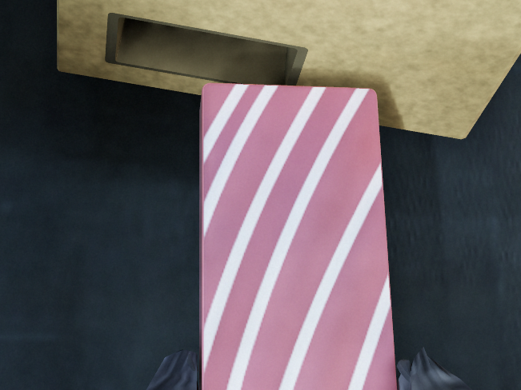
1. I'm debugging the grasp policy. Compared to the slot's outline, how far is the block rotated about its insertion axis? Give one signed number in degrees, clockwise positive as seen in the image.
-4°

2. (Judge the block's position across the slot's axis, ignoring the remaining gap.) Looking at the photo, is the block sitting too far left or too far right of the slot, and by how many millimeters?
Too far right, 12.7 mm

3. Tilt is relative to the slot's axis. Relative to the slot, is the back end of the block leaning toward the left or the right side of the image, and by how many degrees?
Toward the right side, 7 degrees

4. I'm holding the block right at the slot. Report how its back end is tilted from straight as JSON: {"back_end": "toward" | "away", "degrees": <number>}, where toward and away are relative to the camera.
{"back_end": "away", "degrees": 13}

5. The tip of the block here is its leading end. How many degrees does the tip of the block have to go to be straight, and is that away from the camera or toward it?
13°, away from the camera

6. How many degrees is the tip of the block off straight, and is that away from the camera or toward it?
13°, toward the camera
